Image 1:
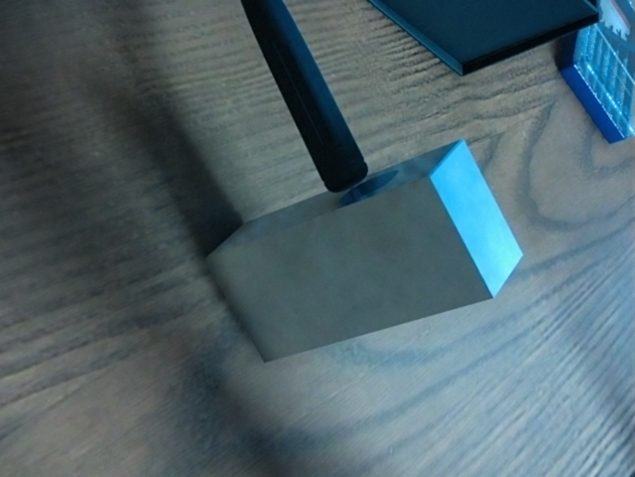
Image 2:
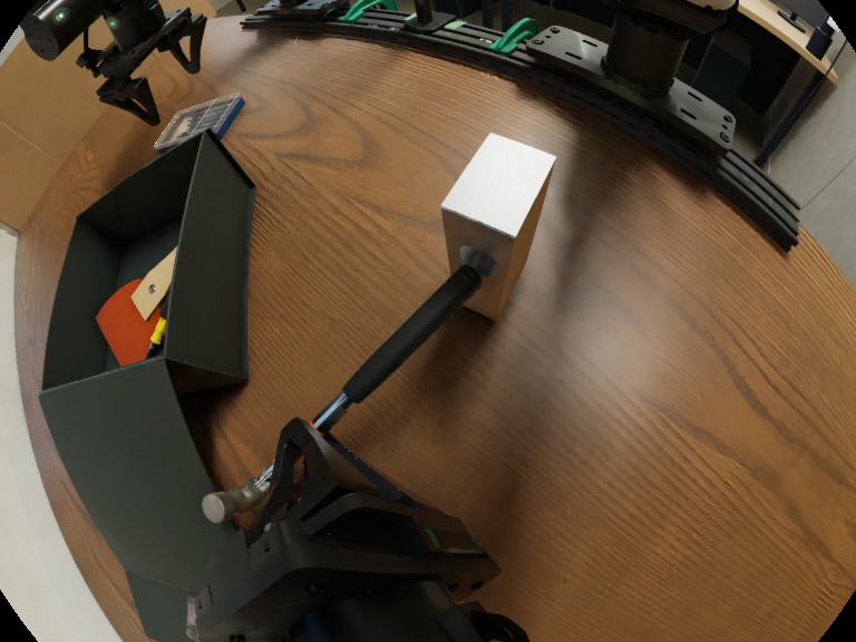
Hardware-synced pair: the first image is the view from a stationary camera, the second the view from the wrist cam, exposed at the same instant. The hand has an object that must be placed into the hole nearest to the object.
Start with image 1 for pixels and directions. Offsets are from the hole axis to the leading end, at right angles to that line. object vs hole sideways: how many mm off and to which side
5.0 mm, left

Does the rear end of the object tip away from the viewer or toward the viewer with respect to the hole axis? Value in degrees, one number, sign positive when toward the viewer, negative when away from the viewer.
-20.5

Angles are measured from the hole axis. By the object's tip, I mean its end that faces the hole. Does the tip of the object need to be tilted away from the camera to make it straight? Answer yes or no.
yes

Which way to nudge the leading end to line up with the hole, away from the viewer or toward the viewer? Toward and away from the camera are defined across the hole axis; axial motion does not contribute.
toward

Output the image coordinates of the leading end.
(351, 186)

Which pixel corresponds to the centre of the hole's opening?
(368, 186)

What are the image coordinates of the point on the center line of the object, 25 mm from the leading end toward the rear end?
(319, 121)

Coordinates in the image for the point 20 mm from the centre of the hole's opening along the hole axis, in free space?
(340, 134)

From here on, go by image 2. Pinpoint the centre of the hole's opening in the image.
(478, 261)

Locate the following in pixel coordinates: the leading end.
(476, 271)

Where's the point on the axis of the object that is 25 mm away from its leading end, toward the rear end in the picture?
(437, 310)

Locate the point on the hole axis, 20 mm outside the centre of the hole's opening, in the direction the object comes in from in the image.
(456, 299)

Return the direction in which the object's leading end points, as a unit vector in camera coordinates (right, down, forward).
[0.71, -0.70, -0.05]

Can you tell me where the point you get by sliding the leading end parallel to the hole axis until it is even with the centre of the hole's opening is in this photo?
(478, 268)

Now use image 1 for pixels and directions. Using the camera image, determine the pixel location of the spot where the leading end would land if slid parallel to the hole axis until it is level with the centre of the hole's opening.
(354, 192)

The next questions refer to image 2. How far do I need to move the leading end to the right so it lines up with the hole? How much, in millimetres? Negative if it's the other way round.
-1.4
